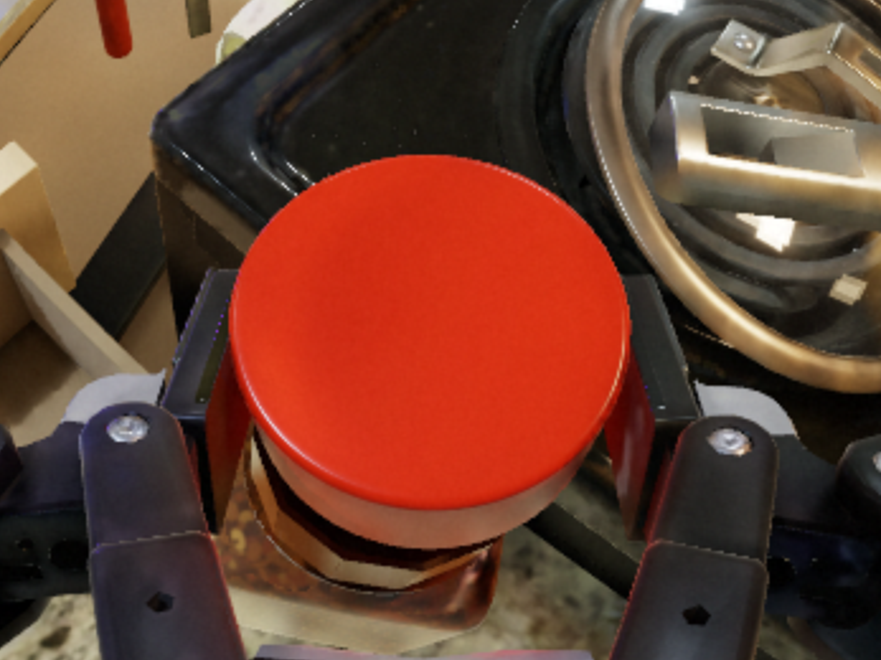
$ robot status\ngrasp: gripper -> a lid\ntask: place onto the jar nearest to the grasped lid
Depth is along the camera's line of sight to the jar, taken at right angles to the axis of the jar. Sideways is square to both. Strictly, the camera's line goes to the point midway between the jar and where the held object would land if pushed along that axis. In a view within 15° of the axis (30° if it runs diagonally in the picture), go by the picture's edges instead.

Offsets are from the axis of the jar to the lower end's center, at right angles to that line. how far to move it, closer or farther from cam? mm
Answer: closer, 5 mm
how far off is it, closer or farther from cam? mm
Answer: farther, 5 mm
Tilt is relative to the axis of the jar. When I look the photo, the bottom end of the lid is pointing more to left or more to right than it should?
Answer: right
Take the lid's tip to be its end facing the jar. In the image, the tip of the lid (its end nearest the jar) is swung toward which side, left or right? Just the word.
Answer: right
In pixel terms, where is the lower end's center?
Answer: (426, 387)
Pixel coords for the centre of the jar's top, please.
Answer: (403, 426)
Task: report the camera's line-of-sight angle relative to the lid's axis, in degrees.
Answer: 20°
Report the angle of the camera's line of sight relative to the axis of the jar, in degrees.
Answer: 19°
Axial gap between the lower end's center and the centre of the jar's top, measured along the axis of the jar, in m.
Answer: 0.006 m
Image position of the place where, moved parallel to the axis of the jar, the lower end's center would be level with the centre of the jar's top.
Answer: (419, 399)
